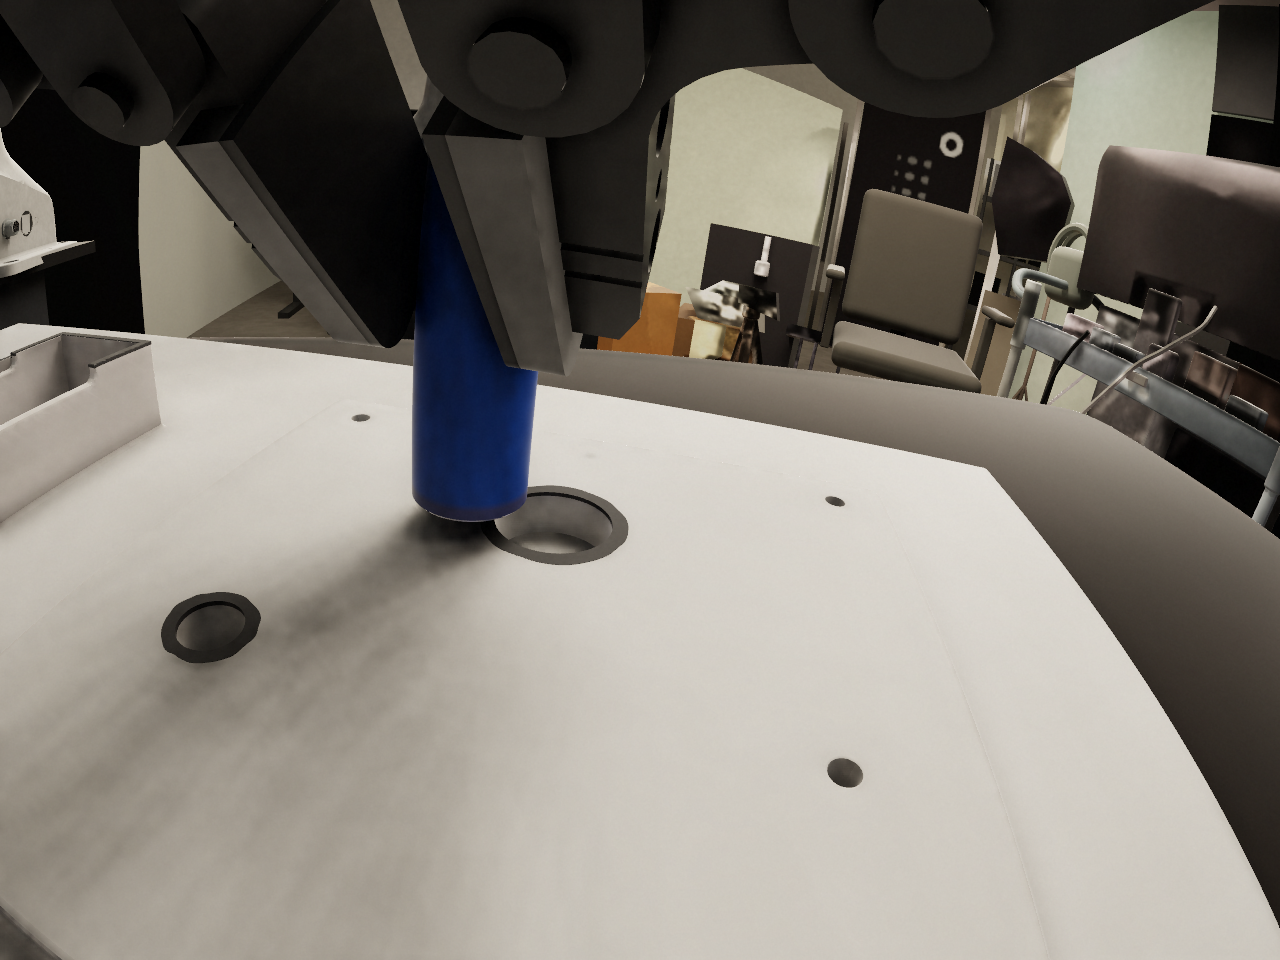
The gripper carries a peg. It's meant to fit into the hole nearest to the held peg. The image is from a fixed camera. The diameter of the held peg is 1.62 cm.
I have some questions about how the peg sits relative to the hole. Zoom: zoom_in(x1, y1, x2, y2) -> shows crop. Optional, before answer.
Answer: zoom_in(250, 290, 670, 710)
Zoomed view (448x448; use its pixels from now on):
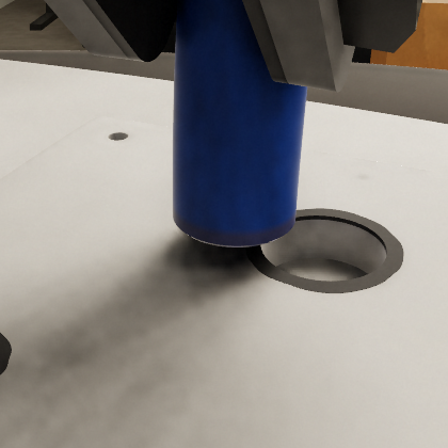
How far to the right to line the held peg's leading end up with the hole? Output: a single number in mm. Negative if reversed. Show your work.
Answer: Lower end at (234, 218), hole at (324, 245)
Gap along the axis ≈ 3.8 mm
Pushed straight in, it lands at (233, 243)
Its miss has a component of 90.4 px to the left
Scale that way ≈ 7.42 px/mm
Offset = 90.4 / 7.42 = 12.2 mm
Answer: 12.2
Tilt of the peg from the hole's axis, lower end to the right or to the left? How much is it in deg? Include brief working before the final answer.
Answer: Lower end at (234, 218)
20 mm back along its center line: (241, 69)
If it were straight, that would be at (238, 69)
The difference has a component of 2.8 px to the right
At about 8.29 px/mm, that's 2.8 / 8.29 = 0.3 mm
Its tail end leans asin(0.3 / 20) = 1° that way, so its lower end points to the left
Answer: Left, 1°
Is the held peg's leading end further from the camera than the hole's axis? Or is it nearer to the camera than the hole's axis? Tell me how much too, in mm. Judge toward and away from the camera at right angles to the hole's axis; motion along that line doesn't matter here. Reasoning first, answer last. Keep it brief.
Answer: Lower end at (234, 218), hole at (324, 245)
Gap along the axis ≈ 3.8 mm
Pushed straight in, it lands at (233, 243)
Its miss has a component of 1.6 px nearer to the camera
Scale that way ≈ 3.82 px/mm
Offset = 1.6 / 3.82 = 0.4 mm
Answer: Nearer, 0.4 mm
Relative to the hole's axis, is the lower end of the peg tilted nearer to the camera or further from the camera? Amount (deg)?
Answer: Nearer, 1°
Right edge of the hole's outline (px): (387, 248)
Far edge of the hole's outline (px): (322, 215)
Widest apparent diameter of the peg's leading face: 122 px
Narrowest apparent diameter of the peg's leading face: 58 px
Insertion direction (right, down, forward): [-0.14, 0.89, 0.44]
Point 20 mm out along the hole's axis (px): (336, 105)
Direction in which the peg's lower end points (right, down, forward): [-0.15, 0.89, 0.42]
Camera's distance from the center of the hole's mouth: 9.2 cm
